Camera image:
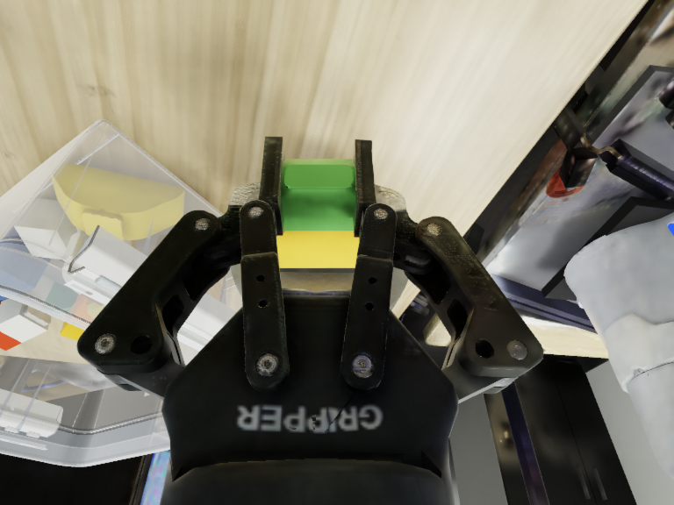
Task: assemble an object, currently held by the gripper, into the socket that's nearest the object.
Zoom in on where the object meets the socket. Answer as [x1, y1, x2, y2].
[210, 140, 430, 360]
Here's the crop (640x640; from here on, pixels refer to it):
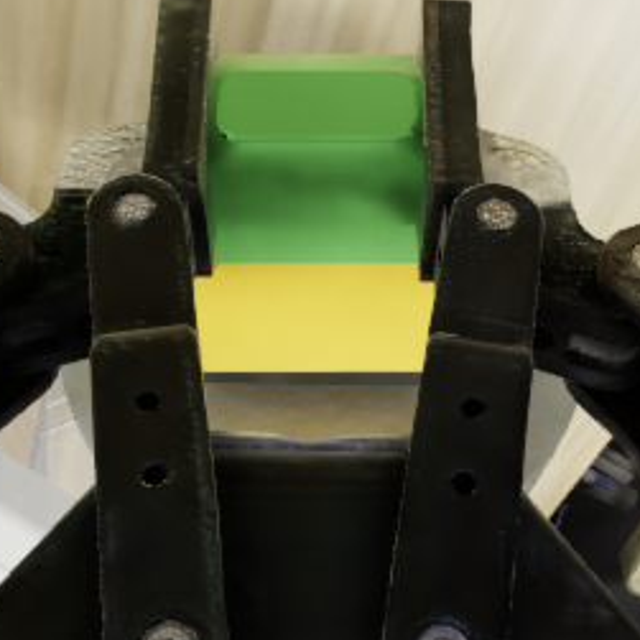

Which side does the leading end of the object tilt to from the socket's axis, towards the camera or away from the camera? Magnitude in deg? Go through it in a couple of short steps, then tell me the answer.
Leading end at (324, 296)
50 mm back along its center line: (318, 171)
If it were straight, that would be at (322, 173)
The difference has a component of 1.8 px away from the camera
At about 5.53 px/mm, that's 1.8 / 5.53 = 0.3 mm
Its back end leans asin(0.3 / 50) = 0° that way
Final answer: 0°

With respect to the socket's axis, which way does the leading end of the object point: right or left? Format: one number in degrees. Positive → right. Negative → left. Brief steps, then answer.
Leading end at (324, 296)
50 mm back along its center line: (318, 171)
If it were straight, that would be at (322, 173)
The difference has a component of 4.1 px left
At about 6.27 px/mm, that's 4.1 / 6.27 = 0.7 mm
Its back end leans asin(0.7 / 50) = 1° that way, so its leading end points right
Final answer: 1

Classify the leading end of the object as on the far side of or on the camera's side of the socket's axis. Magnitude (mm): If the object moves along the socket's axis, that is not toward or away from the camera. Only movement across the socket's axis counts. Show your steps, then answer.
Leading end at (324, 296), socket at (325, 310)
Gap along the axis ≈ 14.8 mm
Pushed straight in, it lands at (324, 323)
Its miss has a component of 12.8 px towards the camera
Scale that way ≈ 4.41 px/mm
Offset = 12.8 / 4.41 = 2.9 mm
Final answer: camera's side, 2.9 mm

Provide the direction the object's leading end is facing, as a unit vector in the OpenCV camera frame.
[-0.02, 0.37, 0.93]
